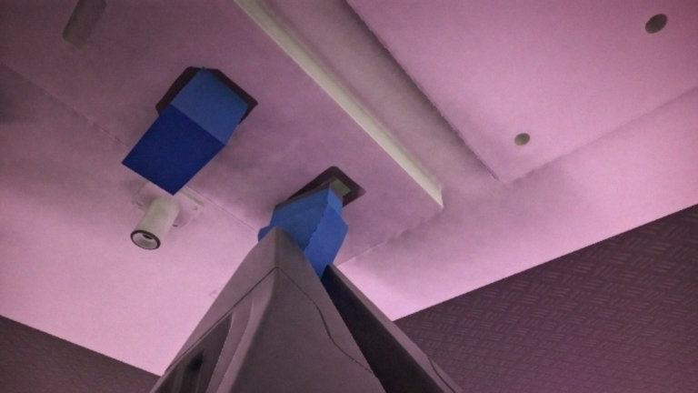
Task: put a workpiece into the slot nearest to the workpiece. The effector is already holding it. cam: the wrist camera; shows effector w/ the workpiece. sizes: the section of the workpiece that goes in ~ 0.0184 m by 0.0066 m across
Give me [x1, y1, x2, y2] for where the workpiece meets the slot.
[220, 150, 390, 320]
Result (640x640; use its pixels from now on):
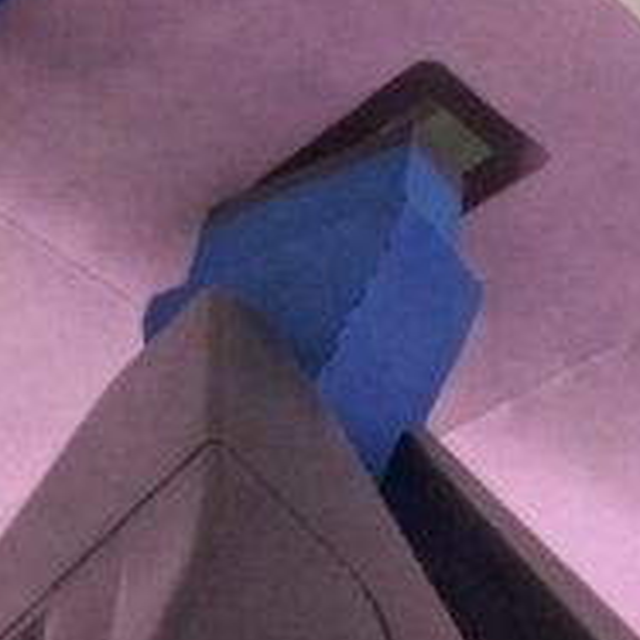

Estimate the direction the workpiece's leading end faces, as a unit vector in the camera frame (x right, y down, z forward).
[0.06, -0.68, 0.73]

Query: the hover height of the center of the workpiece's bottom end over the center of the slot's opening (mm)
1.5

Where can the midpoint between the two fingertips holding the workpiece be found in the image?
[281, 388]

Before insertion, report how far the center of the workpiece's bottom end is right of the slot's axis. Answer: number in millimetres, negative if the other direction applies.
-2.6

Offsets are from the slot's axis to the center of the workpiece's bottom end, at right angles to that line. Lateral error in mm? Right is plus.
-2.6 mm

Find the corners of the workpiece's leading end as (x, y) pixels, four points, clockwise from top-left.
[207, 207], [415, 119], [464, 181], [260, 262]

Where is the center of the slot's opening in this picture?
[371, 190]

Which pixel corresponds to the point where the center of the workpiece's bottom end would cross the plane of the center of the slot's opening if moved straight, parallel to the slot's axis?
[336, 180]

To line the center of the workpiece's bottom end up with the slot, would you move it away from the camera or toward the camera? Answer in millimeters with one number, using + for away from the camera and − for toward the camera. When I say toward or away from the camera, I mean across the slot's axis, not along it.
0.3

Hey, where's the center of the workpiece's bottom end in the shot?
[333, 194]

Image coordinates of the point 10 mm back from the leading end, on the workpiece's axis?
[312, 296]

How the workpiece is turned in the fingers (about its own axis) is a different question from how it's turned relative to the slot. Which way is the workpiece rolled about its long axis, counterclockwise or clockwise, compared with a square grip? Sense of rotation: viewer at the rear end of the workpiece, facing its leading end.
Clockwise

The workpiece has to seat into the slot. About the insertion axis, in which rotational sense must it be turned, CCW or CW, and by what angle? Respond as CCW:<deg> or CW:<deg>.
CCW:12

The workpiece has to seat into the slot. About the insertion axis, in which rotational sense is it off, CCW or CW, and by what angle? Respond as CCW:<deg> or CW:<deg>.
CW:12

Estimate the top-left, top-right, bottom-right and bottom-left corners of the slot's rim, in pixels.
[247, 222], [429, 94], [503, 157], [320, 275]

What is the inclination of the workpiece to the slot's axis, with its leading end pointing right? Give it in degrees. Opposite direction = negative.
0
